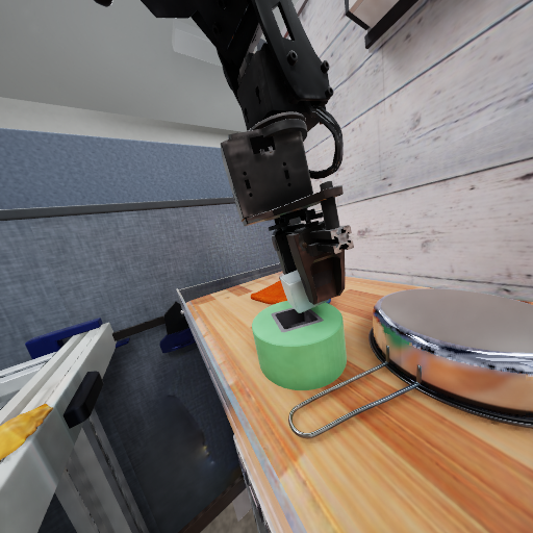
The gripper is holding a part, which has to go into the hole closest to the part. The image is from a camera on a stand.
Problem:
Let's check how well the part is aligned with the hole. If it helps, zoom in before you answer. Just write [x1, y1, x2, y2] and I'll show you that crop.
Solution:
[240, 240, 360, 360]
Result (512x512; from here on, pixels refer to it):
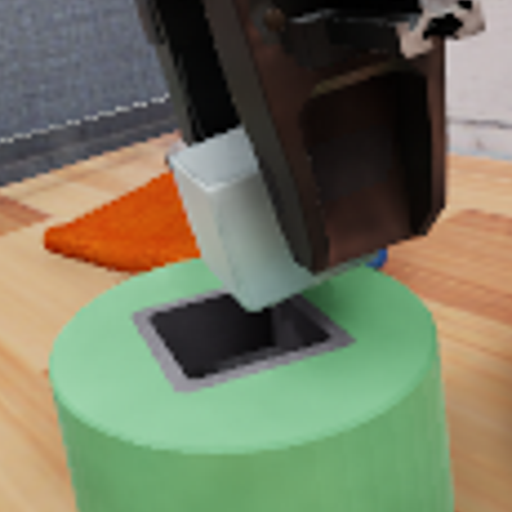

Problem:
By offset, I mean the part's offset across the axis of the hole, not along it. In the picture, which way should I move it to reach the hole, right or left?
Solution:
left

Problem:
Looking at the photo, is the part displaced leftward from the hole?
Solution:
No

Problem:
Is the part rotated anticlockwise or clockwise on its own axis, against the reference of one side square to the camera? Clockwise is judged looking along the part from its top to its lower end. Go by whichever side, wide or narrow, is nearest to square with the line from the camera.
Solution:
Anticlockwise

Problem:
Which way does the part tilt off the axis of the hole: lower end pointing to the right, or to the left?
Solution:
Right

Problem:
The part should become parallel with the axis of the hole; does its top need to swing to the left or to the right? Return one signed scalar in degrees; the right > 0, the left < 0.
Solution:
9

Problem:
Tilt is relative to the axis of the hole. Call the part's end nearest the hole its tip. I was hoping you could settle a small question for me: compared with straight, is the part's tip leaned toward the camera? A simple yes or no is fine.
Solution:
No

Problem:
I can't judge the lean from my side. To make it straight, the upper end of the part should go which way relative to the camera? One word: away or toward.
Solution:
away

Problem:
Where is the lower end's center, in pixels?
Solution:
(286, 261)

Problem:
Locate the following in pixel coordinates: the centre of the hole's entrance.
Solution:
(233, 326)

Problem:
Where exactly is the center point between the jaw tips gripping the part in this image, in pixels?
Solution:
(312, 222)

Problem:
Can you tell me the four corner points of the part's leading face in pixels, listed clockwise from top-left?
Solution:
(202, 263), (315, 214), (384, 259), (250, 318)

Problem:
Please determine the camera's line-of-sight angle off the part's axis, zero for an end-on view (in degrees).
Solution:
62°

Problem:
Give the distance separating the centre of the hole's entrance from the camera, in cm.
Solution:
14.4 cm

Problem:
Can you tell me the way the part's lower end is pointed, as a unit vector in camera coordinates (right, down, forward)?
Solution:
[0.33, 0.92, 0.23]

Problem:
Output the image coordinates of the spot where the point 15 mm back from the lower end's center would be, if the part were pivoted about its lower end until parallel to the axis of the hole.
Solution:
(275, 182)

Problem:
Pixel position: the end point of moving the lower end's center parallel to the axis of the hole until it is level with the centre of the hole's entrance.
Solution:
(293, 315)

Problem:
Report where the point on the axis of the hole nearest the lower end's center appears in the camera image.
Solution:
(225, 272)

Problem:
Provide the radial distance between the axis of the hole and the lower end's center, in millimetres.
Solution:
11.3 mm
